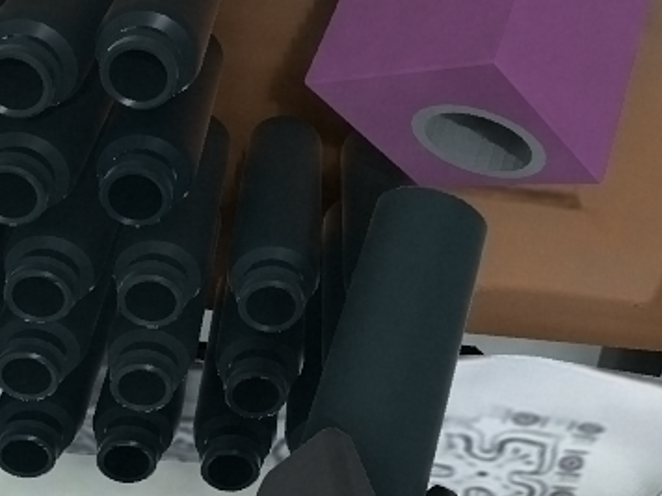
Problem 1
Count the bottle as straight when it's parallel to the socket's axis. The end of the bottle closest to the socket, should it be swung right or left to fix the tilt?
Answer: It should be swung right.
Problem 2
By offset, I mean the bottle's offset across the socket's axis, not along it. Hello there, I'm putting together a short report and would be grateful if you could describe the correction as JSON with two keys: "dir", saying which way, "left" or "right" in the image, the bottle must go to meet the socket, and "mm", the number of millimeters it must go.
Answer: {"dir": "right", "mm": 3.4}
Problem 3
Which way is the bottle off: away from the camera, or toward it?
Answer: toward
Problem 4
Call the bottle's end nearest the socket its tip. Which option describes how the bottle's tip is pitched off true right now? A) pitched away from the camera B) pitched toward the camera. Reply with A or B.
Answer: A
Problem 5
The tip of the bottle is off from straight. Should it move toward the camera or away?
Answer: toward
